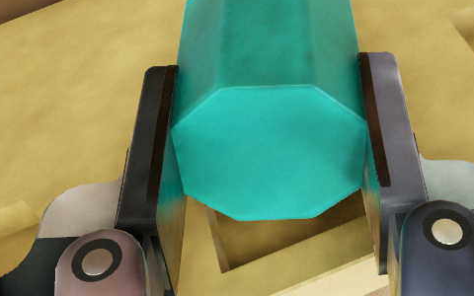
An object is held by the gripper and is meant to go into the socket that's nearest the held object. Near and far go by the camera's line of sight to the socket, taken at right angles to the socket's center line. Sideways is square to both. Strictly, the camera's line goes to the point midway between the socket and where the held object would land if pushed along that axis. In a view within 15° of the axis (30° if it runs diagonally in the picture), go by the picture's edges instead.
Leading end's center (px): (273, 145)
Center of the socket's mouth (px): (280, 157)
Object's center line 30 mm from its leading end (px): (269, 42)
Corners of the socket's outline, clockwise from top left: (183, 120), (327, 63), (397, 201), (221, 274)
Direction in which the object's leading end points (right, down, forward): [0.01, 0.76, 0.65]
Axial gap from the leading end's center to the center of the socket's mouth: 0.49 cm
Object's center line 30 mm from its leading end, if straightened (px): (236, 58)
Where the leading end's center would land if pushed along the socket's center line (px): (278, 156)
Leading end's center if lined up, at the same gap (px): (275, 145)

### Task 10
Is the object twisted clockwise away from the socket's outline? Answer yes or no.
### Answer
Yes

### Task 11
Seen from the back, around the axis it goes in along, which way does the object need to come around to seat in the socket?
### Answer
Counterclockwise

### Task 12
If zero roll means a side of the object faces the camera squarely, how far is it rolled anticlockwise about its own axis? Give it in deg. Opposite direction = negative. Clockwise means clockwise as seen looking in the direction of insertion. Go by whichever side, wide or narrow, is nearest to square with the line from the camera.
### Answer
-1.0

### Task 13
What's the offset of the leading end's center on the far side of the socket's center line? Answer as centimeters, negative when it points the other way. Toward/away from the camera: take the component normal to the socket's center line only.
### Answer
0.03

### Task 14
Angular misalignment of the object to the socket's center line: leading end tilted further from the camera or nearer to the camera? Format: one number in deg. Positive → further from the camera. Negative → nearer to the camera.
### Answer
-2.7

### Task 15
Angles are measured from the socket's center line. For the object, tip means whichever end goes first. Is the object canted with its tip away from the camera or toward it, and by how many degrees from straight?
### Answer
Tip toward the camera, 2.7°

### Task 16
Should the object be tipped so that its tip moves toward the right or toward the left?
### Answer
Its tip should move toward the right.

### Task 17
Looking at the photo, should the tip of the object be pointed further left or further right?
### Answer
It should be pointed further right.
